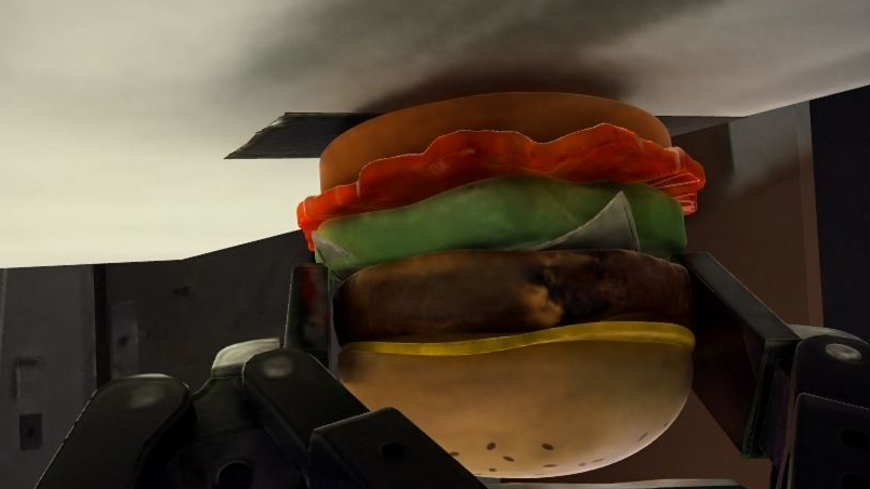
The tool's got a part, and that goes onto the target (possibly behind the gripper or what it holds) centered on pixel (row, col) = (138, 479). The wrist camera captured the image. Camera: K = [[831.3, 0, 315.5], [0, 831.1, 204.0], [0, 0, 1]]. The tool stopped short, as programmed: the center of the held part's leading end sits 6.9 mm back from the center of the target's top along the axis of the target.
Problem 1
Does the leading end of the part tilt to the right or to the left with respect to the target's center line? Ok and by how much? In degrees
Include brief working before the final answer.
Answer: Leading end at (482, 149)
50 mm back along its center line: (505, 397)
If it were straight, that would be at (504, 395)
The difference has a component of 0.9 px to the right
At about 5.2 px/mm, that's 0.9 / 5.2 = 0.2 mm
Its back end leans asin(0.2 / 50) = 0° that way
Answer: 0°
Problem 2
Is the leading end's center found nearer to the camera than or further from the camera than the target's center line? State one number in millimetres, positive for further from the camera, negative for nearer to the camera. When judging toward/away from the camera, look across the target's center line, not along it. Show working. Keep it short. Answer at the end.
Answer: Leading end at (482, 149), target at (479, 138)
Gap along the axis ≈ 6.9 mm
Pushed straight on, it lands at (479, 116)
Its miss has a component of 21.7 px nearer to the camera
Scale that way ≈ 0.79 px/mm
Offset = 21.7 / 0.79 = 27.5 mm
Answer: -27.5
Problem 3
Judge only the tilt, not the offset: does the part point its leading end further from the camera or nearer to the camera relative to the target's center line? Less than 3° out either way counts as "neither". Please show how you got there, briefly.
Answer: If it were straight, the part would be seen about 81° from end-on
It's seen about 73° from end-on
Its back end leans 81 - 73 = 8° nearer to the camera, so its leading end points further from the camera
Answer: Further
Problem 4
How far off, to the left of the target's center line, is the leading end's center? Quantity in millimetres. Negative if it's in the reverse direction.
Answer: -0.5
